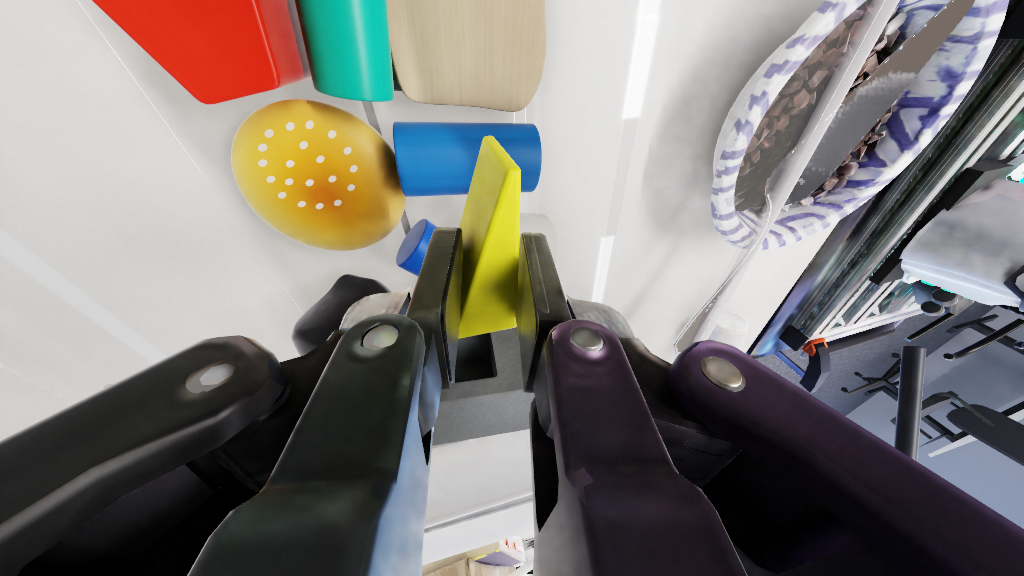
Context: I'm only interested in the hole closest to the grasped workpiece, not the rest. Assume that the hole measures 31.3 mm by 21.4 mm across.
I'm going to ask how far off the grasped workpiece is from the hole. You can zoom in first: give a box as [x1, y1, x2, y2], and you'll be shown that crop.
[220, 50, 740, 570]
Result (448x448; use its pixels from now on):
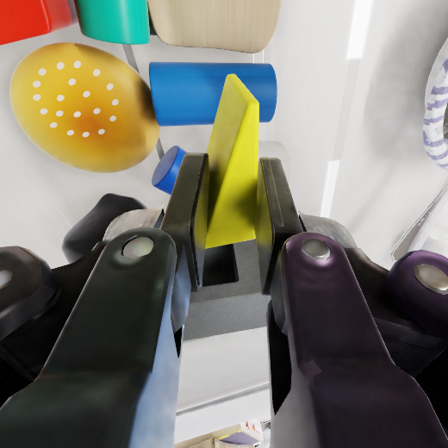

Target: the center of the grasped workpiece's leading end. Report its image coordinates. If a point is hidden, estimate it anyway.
[222, 217]

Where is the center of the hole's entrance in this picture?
[216, 260]

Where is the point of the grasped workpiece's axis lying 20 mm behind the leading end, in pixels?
[217, 173]

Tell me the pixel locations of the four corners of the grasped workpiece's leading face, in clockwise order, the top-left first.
[193, 197], [239, 190], [256, 240], [200, 251]

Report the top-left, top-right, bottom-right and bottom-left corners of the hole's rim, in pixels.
[196, 242], [232, 237], [239, 281], [197, 287]

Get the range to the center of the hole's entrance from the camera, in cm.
14.8 cm

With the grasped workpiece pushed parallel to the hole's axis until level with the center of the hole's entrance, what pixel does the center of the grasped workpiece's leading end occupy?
[227, 288]

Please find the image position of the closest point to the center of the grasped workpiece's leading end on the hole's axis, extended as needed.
[208, 190]

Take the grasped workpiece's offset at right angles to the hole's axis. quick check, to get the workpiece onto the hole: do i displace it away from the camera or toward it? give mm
away from the camera, 18.5 mm

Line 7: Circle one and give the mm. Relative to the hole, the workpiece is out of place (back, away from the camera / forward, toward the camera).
Forward, toward the camera, 18.5 mm

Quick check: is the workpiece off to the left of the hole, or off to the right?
It's off to the right.

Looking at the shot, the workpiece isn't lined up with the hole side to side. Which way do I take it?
Left

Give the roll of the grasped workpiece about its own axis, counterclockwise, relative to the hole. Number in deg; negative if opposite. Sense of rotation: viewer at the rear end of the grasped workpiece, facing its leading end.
4

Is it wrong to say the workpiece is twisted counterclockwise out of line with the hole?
No

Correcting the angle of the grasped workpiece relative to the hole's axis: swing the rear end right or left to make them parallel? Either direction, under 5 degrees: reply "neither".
neither

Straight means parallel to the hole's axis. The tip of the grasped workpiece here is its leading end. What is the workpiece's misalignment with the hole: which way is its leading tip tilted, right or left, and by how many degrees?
Right, 2 degrees

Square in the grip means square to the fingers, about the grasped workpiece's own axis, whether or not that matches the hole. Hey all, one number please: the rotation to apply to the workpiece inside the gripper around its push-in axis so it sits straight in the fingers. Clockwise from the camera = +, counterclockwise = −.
11°

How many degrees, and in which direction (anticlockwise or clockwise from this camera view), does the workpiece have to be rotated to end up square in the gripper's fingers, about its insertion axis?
11°, clockwise

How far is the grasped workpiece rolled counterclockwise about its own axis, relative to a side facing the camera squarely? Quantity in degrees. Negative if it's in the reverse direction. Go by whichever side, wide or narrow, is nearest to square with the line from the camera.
4
